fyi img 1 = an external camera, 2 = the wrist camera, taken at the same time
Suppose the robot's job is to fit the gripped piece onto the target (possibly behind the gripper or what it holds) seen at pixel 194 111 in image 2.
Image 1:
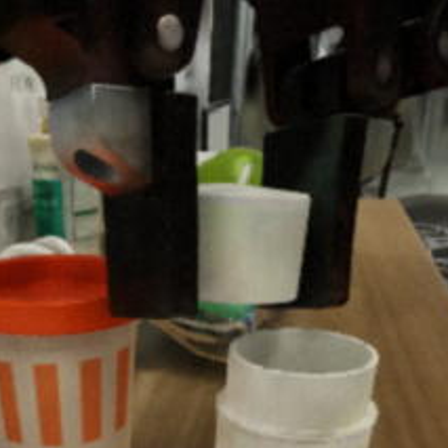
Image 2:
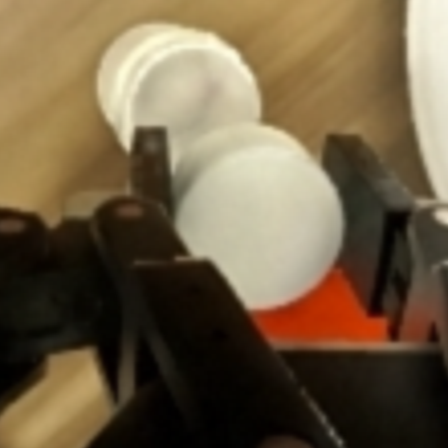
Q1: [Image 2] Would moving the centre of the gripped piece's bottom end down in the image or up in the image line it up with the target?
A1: up

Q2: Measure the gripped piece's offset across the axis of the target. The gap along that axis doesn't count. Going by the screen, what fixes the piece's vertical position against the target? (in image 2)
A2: Bring it higher

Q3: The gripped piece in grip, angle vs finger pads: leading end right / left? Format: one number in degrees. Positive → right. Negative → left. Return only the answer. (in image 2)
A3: 0.2

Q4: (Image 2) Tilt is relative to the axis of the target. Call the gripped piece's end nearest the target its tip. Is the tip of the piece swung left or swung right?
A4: It's swung right.

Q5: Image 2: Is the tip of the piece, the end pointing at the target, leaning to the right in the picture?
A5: Yes

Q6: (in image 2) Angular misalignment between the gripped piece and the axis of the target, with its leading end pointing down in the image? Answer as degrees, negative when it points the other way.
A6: -3.1

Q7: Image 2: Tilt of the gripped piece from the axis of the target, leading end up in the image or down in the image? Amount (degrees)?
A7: 3.1° up
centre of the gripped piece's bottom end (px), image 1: (216, 292)
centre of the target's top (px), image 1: (301, 349)
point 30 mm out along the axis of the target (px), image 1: (321, 190)
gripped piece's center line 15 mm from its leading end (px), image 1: (225, 215)
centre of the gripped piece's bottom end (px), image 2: (243, 198)
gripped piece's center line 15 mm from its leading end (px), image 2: (255, 223)
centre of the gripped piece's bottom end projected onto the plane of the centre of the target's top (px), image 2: (230, 187)
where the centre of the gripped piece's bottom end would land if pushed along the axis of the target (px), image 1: (214, 336)

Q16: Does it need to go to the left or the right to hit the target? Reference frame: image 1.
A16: right

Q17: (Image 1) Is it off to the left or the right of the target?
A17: left
